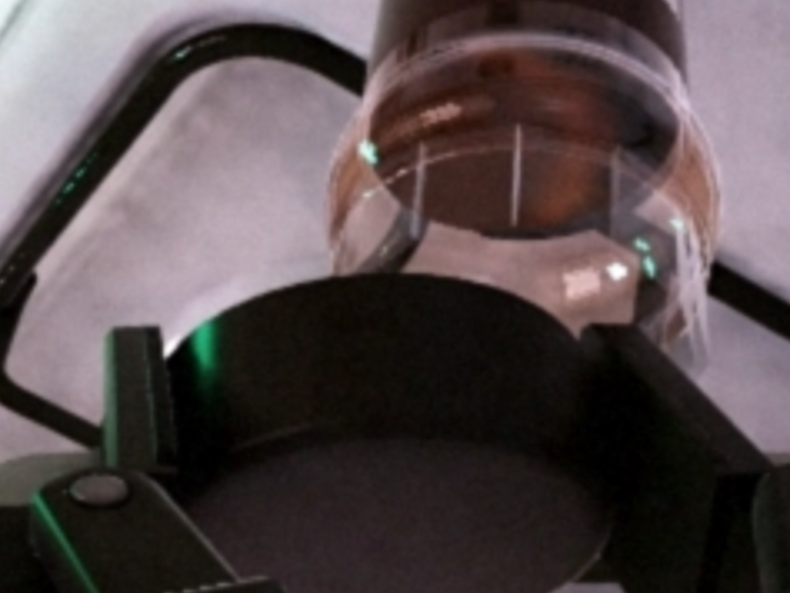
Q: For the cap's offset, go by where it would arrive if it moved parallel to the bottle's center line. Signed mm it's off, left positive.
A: 15.6 mm

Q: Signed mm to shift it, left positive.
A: -15.6 mm

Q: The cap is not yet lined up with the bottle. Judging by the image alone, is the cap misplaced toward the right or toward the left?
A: Toward the left

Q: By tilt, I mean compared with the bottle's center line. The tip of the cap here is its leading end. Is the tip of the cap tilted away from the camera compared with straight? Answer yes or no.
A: no

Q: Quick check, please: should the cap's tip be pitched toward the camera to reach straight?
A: No

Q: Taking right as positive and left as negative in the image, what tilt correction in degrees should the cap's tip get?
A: 10.5°

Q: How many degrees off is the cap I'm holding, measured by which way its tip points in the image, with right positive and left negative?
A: -10.5°
